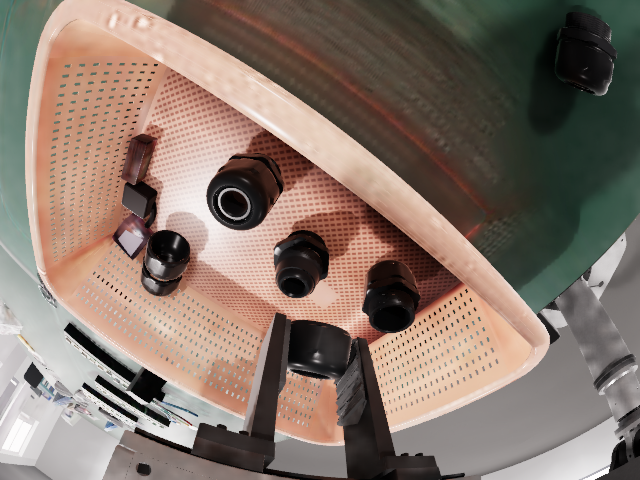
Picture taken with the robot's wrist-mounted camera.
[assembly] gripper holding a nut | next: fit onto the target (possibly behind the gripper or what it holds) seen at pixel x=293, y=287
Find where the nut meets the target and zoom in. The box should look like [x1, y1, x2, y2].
[250, 250, 400, 400]
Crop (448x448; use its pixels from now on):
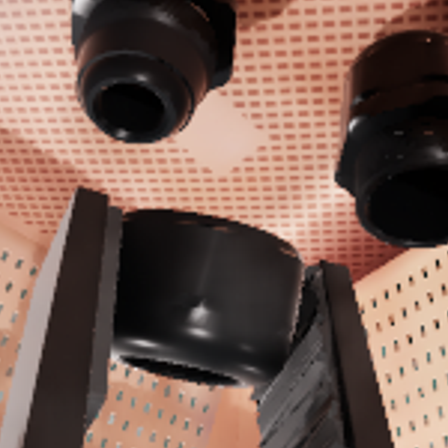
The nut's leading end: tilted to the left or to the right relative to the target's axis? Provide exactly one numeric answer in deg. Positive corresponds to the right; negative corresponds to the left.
1
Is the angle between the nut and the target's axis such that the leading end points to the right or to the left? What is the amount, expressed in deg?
Right, 1°
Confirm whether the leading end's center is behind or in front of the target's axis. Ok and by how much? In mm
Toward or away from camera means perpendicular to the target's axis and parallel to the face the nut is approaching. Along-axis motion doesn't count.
Behind, 3.2 mm
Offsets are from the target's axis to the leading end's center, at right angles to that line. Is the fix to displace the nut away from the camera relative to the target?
No
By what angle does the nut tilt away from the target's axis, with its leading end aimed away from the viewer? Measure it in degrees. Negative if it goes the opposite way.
-22
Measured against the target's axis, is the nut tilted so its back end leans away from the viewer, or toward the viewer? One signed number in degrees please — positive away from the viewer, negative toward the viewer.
22
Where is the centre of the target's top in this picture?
[130, 112]
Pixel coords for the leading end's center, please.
[207, 243]
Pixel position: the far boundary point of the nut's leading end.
[197, 265]
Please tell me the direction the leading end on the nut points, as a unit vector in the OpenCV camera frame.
[0.20, -0.81, 0.56]
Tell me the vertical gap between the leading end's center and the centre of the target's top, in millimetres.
28.1 mm
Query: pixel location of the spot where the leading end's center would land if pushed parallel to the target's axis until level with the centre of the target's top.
[224, 143]
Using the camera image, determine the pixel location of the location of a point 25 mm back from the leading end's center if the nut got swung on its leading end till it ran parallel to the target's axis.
[189, 350]
